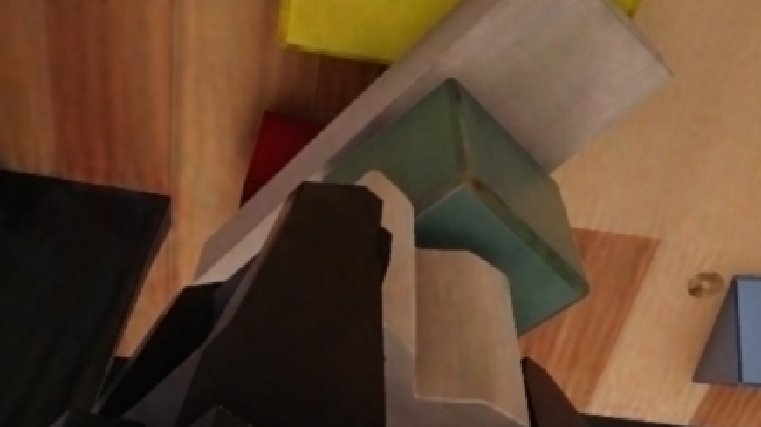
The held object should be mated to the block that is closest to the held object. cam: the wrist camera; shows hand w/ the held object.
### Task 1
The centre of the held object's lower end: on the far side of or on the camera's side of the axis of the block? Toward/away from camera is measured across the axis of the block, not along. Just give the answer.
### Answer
Camera's side
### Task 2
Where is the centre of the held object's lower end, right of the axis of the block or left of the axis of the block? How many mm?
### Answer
Left, 10.1 mm
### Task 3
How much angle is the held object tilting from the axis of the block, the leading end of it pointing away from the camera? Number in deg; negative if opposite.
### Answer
-1
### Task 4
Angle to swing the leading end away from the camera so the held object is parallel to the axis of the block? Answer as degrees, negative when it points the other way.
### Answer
1
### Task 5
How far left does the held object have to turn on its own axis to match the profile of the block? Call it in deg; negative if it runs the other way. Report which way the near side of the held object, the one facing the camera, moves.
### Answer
-2
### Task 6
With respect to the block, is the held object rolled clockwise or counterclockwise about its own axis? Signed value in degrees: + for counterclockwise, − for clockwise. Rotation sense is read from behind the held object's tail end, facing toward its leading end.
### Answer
2
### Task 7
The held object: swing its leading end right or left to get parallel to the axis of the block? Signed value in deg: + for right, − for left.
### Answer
-1
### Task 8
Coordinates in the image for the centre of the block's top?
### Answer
[450, 292]
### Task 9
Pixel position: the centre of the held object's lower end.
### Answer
[375, 275]
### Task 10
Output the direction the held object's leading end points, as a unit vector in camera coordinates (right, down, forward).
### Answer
[0.05, -0.56, 0.83]
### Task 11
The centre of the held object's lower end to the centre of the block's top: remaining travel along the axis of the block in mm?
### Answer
6.6 mm
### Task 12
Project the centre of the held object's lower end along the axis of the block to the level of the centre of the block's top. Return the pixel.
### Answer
[376, 243]
